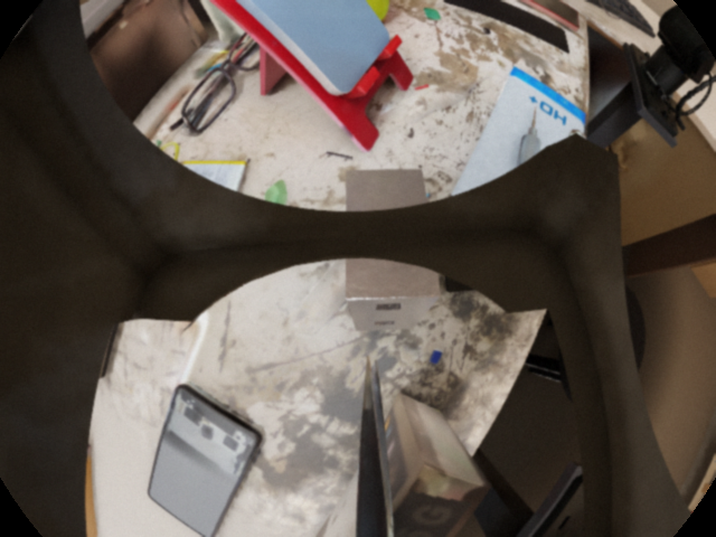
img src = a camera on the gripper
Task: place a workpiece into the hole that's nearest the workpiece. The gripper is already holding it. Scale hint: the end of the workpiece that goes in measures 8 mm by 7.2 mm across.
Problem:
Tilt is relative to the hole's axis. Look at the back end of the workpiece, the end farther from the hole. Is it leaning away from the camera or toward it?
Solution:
Toward it
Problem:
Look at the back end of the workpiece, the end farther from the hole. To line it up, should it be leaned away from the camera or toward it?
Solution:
Away
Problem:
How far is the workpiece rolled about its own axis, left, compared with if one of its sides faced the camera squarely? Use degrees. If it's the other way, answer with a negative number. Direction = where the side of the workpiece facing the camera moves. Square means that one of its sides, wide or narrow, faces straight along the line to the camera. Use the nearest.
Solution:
21.4
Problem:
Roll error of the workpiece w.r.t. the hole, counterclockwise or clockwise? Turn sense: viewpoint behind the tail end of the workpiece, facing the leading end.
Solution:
Counterclockwise
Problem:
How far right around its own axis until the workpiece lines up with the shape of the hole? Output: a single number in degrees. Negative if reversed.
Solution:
21.9
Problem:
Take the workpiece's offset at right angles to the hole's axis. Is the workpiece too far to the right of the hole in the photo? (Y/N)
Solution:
N
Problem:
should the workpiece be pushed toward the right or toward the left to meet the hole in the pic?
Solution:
toward the right
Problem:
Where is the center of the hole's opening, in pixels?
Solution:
(389, 307)
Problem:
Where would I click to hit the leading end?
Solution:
(372, 357)
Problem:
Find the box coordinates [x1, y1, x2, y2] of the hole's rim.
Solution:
[376, 303, 403, 310]
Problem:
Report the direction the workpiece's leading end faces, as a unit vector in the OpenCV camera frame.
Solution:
[-0.01, -0.87, 0.50]
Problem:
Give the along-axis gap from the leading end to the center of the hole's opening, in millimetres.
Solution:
17.8
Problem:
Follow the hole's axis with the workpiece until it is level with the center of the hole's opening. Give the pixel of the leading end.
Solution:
(370, 307)
